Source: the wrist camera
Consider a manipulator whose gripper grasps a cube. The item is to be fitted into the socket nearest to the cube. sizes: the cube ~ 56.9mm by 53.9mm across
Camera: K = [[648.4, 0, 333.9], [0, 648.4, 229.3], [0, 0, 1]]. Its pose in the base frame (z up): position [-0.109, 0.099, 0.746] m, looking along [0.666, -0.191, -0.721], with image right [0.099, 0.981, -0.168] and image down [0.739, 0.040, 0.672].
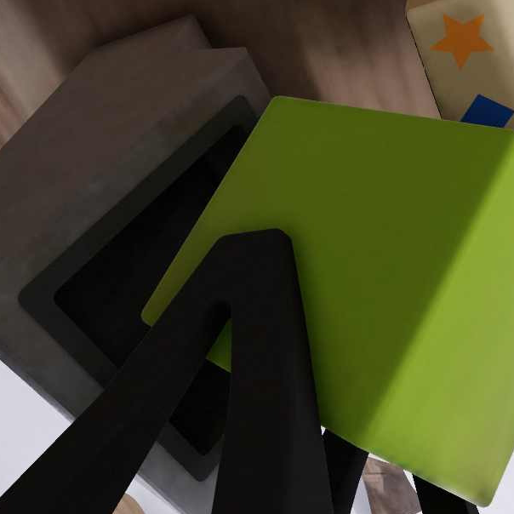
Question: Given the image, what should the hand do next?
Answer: Tilt the cube's tail end 4° toward the top of the picture and 3° to the near side, pivoting on its leading end. Turn it 18° clockwise, as seen from its tail end. Move the cube 11.9 mm toward the bottom of the picture and 3.9 mm to the near side. Then push it straight in.
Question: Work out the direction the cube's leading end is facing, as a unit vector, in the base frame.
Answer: [0.18, -0.85, -0.49]
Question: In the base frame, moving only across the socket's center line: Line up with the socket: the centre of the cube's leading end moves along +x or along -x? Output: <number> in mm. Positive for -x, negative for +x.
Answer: -4.2
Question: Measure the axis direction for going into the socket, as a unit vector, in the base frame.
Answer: [0.26, -0.85, -0.46]
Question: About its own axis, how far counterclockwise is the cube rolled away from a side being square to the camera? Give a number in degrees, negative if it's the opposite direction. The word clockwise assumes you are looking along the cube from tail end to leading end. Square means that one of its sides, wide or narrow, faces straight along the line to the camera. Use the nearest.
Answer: -12
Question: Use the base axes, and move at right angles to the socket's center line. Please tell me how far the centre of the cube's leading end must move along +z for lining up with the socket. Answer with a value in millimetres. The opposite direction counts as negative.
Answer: 10.9
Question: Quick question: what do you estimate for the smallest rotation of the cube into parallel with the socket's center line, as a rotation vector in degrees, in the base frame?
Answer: [-1, -3, 4]
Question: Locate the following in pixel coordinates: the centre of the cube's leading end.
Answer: (283, 260)
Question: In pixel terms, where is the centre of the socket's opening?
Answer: (221, 294)
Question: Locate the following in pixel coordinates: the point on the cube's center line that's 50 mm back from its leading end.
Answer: (469, 331)
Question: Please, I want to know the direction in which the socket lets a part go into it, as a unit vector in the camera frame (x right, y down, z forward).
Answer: [-0.73, -0.15, 0.67]
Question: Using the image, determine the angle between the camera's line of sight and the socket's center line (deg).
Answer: 40°
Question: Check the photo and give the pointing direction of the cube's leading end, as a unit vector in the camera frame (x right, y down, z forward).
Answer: [-0.74, -0.23, 0.63]
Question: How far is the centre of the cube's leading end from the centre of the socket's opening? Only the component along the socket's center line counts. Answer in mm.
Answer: 12.8 mm
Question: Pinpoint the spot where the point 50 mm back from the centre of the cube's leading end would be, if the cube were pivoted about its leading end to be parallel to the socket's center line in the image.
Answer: (469, 310)
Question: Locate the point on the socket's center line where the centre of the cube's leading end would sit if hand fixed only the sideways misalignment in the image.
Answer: (255, 306)
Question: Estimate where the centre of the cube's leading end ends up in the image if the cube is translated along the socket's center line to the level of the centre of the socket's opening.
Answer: (248, 250)
